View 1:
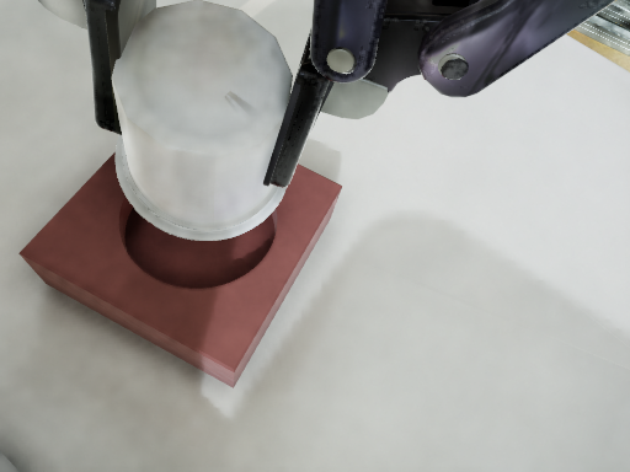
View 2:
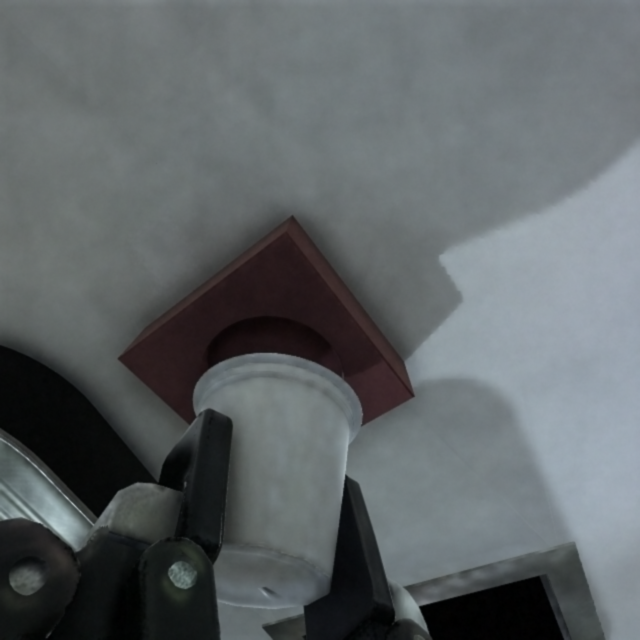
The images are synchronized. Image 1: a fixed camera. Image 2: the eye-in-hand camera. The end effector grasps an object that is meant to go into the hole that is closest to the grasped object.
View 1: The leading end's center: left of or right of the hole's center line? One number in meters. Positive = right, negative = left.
0.0034
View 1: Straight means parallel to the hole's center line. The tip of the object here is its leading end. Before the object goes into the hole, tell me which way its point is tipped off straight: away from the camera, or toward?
Away
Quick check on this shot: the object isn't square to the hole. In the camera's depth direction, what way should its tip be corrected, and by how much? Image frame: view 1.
Toward the camera, 14°
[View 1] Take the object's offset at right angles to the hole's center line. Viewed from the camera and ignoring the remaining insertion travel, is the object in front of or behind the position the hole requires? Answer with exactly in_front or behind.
behind
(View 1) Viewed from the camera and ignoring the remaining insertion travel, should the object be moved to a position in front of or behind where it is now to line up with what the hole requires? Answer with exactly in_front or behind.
in_front
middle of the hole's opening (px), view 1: [200, 216]
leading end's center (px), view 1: [206, 159]
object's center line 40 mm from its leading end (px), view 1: [206, 89]
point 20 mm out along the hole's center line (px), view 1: [196, 183]
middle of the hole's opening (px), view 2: [271, 381]
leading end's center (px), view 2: [278, 410]
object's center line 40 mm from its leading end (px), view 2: [252, 551]
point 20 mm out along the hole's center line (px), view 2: [264, 416]
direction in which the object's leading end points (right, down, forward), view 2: [0.07, -0.63, 0.77]
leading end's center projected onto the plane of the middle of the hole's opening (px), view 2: [285, 369]
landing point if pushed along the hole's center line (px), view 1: [209, 200]
